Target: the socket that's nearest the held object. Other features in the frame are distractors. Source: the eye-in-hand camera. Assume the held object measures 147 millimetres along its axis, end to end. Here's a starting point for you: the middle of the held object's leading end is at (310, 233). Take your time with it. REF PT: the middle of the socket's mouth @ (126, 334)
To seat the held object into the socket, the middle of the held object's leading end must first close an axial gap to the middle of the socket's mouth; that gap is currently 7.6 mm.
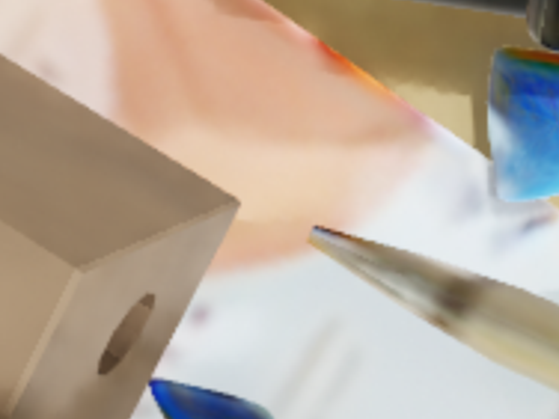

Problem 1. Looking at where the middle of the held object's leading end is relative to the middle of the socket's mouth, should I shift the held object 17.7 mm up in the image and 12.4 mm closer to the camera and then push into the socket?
Not yet. That move goes the wrong way. Swing the held object's back end 7° down in the image and 12° closer to the camera, pivoting on its leading end. Move the held object 17.7 mm down in the image and 12.4 mm closer to the camera. Then push it straight in.
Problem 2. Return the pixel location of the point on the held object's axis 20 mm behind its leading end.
(484, 314)
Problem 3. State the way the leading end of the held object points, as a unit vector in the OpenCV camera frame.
[-0.90, -0.43, -0.02]
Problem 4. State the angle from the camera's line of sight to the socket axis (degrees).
76°
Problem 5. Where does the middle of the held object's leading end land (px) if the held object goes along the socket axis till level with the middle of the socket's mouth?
(249, 196)
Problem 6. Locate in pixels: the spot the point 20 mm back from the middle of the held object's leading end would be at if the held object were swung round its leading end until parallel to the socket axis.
(476, 334)
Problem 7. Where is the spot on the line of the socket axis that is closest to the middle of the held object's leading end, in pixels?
(193, 376)
